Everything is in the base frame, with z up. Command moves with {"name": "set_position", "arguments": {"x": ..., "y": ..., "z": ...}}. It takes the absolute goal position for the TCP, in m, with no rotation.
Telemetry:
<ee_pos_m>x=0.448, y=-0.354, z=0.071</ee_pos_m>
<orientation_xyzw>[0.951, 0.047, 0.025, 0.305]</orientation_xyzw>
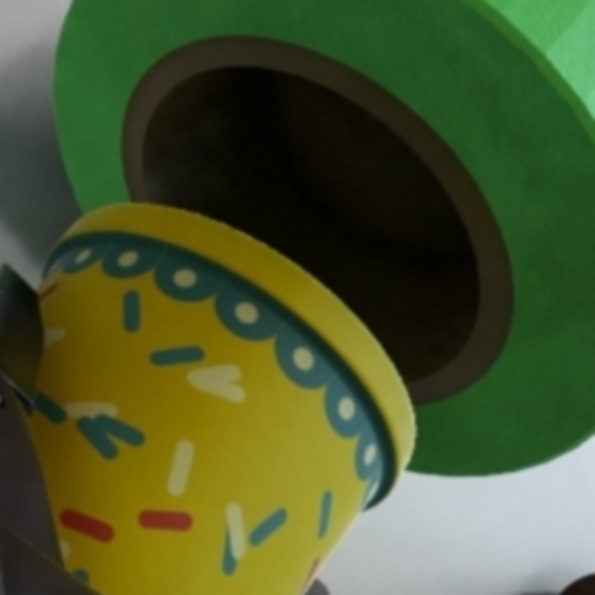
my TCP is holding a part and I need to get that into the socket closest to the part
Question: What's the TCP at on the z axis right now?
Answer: 0.071 m
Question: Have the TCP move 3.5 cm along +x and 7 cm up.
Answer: {"name": "set_position", "arguments": {"x": 0.483, "y": -0.354, "z": 0.141}}
